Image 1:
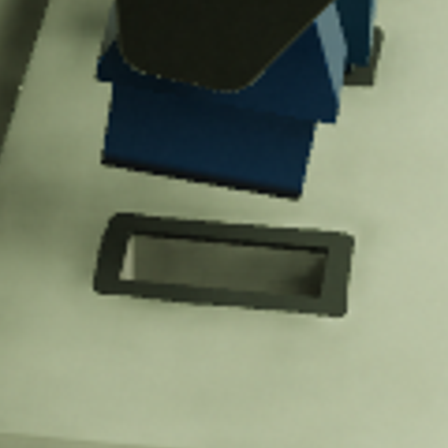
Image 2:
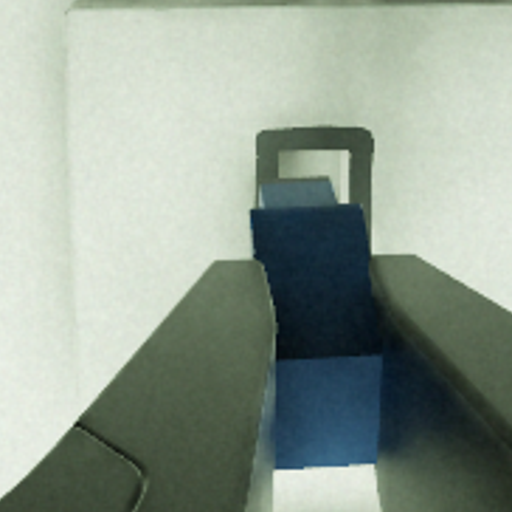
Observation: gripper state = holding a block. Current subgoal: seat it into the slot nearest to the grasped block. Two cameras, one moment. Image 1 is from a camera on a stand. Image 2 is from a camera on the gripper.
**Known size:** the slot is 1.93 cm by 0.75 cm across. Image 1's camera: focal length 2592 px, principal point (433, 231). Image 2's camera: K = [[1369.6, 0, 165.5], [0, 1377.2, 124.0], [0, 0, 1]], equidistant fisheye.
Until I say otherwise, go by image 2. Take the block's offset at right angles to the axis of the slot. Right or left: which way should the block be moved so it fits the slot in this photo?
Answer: right
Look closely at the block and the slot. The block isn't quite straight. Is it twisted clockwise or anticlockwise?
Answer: anticlockwise
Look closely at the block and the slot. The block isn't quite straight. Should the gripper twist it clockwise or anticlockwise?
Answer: clockwise
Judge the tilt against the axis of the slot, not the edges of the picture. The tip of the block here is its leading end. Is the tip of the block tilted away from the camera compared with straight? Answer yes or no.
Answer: no
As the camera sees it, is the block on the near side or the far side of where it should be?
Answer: the near side
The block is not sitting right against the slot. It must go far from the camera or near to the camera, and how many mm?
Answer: Far from the camera, by 2.3 mm.
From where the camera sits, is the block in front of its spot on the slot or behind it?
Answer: in front
